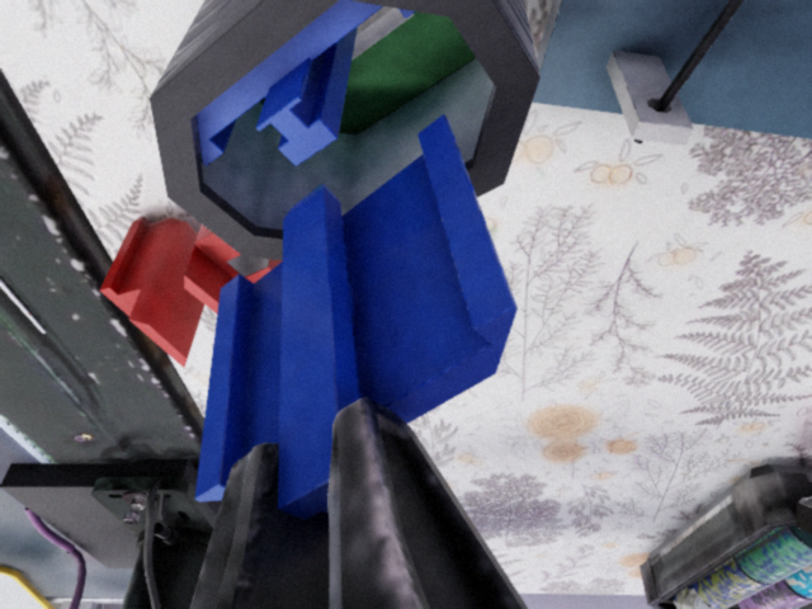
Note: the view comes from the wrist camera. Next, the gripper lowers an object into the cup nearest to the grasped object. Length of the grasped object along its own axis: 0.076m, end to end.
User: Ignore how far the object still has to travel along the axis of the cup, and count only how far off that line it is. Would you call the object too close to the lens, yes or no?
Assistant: No
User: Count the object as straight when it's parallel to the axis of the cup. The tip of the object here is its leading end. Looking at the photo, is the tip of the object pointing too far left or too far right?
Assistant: It's pointing too far left.
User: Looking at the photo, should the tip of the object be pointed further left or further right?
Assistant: It should be pointed further right.
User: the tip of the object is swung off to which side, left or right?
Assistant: left
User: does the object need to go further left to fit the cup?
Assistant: yes
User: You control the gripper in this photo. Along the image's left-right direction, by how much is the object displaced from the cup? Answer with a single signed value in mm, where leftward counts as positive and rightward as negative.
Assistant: -1.9 mm
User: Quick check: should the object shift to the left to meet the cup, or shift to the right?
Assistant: It should shift to the left.
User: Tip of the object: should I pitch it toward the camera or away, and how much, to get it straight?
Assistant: Toward, 6.5°
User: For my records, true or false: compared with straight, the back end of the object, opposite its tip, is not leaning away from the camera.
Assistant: True
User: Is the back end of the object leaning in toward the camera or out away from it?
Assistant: toward
